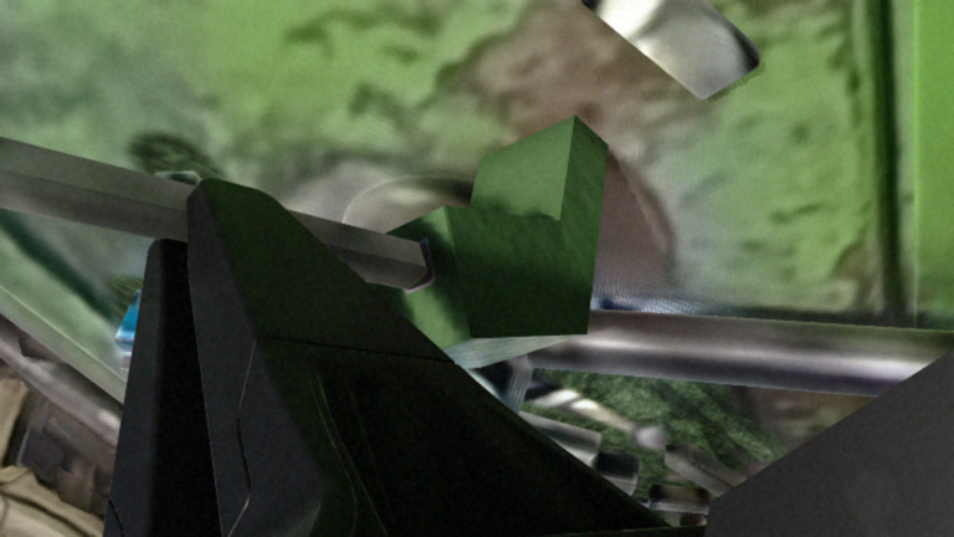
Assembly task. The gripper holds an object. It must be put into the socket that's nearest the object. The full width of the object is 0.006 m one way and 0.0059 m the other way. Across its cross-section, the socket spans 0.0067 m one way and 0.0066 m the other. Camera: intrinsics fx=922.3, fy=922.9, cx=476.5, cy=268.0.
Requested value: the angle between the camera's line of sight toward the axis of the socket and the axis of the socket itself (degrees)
43
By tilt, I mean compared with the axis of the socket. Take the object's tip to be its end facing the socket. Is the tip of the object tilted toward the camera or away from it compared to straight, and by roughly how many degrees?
Toward the camera, 5°
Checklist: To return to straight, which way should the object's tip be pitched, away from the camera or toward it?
The tip should be pitched 5° away from the camera.
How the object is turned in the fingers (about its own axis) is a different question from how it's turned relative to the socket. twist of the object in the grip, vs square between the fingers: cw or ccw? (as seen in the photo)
cw
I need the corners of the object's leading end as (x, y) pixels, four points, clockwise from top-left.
(398, 262), (422, 243), (431, 273), (407, 292)
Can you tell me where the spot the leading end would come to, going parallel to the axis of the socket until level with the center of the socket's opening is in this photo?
(423, 268)
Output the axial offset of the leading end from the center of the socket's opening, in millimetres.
2
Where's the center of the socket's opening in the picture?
(415, 267)
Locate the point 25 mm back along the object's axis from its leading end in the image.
(287, 239)
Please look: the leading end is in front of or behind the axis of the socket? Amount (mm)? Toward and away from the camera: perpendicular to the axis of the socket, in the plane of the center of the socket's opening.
2 mm in front
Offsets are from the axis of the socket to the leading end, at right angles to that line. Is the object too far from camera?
No
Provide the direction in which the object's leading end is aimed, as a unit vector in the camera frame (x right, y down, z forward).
[0.68, 0.16, 0.71]
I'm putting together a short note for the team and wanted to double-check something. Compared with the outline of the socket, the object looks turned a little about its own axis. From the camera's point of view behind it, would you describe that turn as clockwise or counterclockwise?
Counterclockwise
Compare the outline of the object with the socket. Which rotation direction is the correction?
Clockwise
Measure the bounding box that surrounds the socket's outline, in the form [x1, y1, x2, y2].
[397, 241, 433, 291]
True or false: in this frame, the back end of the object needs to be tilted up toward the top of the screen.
False
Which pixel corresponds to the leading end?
(415, 268)
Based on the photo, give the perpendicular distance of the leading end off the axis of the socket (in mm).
2
